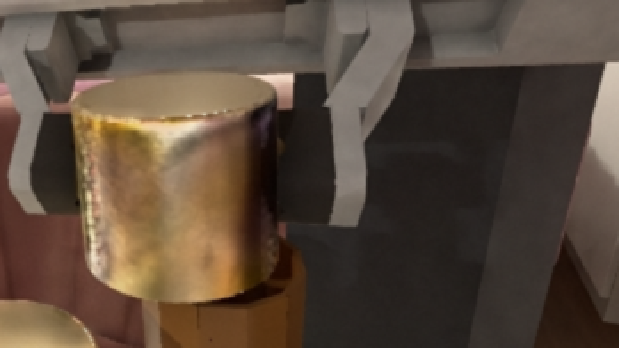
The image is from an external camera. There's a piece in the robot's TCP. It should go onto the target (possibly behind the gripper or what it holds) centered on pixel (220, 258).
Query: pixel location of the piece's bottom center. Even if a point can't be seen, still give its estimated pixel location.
(179, 249)

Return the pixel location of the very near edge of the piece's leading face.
(175, 304)

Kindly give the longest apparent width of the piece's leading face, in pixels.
193

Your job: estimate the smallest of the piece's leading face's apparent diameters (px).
94

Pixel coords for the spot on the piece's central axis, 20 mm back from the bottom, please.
(174, 161)

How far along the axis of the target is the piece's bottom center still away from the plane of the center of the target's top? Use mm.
3 mm

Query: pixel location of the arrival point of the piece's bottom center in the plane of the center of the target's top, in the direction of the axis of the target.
(179, 260)

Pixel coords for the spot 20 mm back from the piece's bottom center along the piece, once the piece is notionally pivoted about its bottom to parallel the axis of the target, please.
(176, 163)

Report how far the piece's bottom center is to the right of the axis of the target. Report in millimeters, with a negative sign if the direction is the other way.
-9

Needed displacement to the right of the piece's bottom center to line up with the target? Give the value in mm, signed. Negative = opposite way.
9

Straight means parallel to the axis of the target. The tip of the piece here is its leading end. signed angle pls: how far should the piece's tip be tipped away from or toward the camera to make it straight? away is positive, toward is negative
+2.9°

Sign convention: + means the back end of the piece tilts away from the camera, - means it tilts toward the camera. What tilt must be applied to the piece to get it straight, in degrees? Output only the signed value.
-2.9
